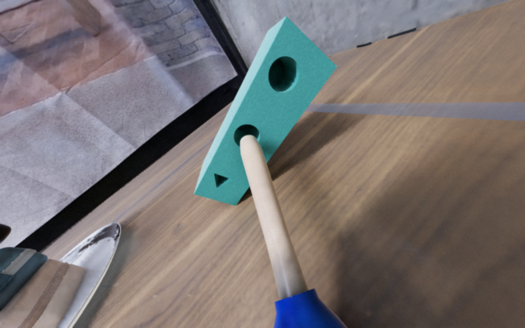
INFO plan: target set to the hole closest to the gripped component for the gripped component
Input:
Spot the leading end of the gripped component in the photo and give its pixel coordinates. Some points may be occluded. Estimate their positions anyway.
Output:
(247, 140)

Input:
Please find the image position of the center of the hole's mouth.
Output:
(247, 137)

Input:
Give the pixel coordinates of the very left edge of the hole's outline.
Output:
(234, 138)

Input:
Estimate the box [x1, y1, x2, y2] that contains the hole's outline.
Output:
[233, 124, 260, 148]

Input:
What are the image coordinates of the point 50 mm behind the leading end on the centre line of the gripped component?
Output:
(263, 190)

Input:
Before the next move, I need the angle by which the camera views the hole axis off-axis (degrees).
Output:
24.8°

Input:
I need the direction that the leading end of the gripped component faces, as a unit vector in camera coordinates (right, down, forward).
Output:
[-0.25, -0.72, 0.64]

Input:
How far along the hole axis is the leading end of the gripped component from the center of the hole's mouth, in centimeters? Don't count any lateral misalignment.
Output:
0.6 cm

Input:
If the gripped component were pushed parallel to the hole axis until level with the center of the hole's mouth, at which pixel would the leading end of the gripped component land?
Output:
(247, 137)

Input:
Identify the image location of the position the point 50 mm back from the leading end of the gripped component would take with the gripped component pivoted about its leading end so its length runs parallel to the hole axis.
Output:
(254, 179)

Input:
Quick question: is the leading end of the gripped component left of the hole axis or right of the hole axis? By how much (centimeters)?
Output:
0.0 cm

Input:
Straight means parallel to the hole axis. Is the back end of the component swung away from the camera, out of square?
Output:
Yes

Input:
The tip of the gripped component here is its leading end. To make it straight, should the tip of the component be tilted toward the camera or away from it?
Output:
The tip should be tilted 13.4° away from the camera.

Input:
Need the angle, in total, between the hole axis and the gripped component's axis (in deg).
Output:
14.3°
